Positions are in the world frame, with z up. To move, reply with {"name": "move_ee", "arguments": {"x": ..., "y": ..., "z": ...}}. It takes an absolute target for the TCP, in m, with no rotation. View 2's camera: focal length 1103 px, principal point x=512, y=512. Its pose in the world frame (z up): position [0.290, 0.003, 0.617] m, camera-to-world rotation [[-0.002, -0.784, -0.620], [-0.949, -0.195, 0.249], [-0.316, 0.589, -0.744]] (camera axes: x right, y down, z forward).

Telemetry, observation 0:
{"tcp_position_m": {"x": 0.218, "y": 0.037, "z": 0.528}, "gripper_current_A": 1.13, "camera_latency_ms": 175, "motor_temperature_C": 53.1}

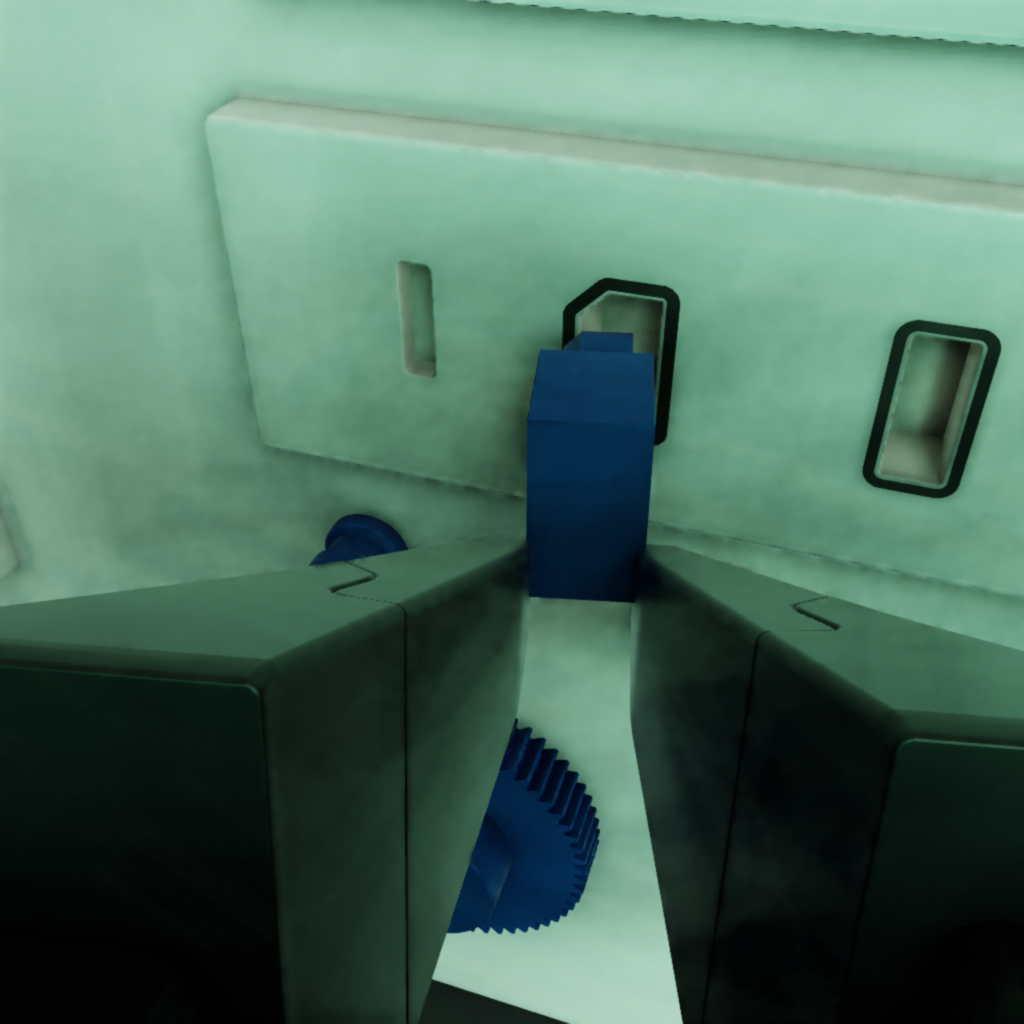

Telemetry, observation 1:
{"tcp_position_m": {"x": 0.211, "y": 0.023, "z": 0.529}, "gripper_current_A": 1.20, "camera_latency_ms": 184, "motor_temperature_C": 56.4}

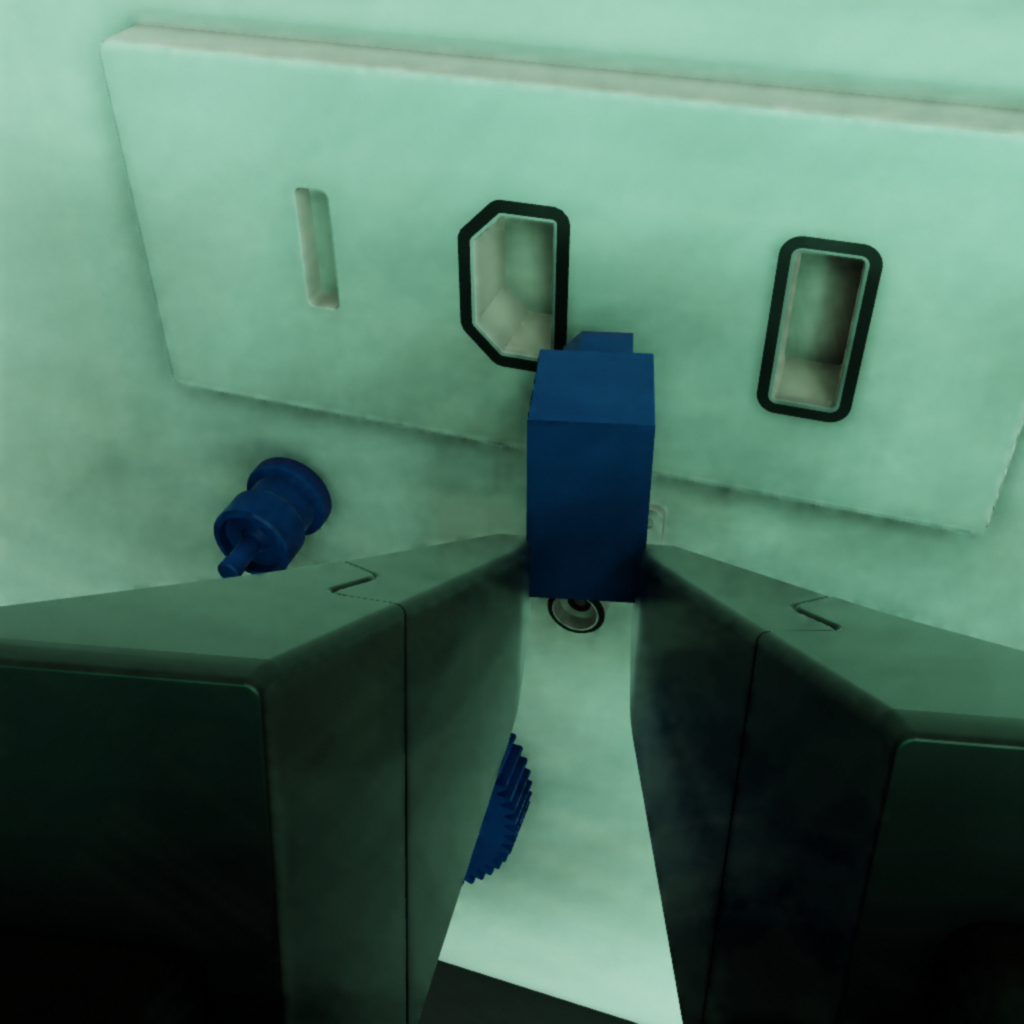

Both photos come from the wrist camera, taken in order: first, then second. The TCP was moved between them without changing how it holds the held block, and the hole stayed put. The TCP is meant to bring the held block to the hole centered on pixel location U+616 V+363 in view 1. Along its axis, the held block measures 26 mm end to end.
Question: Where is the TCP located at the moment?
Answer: {"x": 0.211, "y": 0.023, "z": 0.529}
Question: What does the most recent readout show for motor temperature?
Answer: 56.4 C
